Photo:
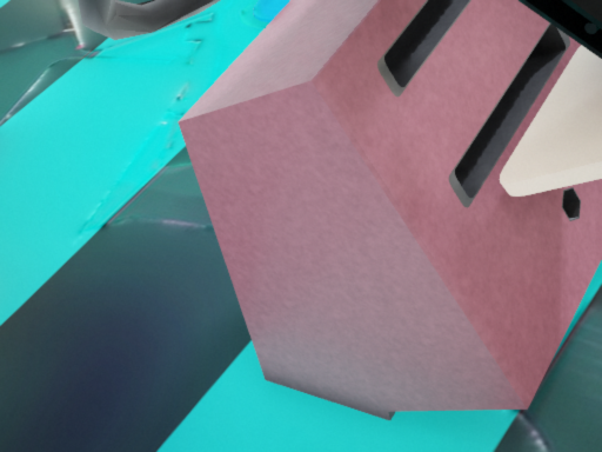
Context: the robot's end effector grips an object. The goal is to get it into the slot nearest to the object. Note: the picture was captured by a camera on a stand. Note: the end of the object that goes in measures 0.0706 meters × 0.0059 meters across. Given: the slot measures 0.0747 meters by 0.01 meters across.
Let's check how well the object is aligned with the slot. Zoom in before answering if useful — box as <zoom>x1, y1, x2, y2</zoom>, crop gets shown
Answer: <zoom>242, 0, 602, 360</zoom>
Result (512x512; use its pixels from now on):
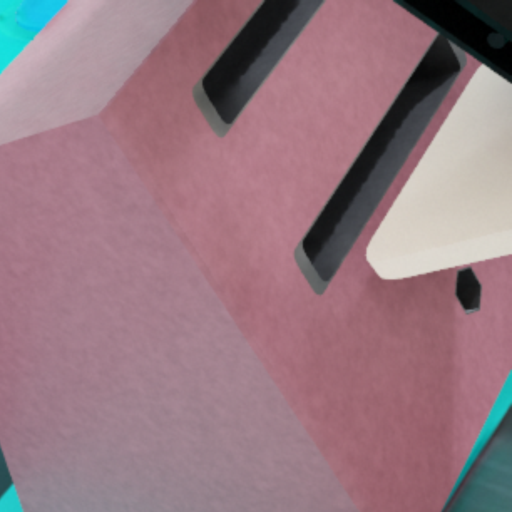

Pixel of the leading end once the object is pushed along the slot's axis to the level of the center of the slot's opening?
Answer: (393, 172)

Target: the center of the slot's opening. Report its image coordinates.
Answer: (387, 149)

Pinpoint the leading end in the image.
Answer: (429, 164)

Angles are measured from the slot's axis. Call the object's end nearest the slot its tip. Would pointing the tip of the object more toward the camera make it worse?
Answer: No

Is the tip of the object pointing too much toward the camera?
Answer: No

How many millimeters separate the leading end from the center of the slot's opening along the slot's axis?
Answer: 8.5 mm

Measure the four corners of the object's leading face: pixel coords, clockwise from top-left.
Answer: (478, 60), (492, 83), (374, 279), (357, 256)

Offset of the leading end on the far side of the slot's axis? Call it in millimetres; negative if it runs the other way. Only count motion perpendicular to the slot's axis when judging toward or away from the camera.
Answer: 0.4

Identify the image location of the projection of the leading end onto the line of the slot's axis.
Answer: (422, 140)

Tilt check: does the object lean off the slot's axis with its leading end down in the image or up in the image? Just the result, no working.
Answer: Down

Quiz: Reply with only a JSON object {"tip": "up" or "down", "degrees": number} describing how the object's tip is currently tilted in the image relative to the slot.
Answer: {"tip": "down", "degrees": 3}

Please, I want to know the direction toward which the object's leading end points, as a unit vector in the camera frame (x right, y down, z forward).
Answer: [-0.64, 0.16, 0.75]
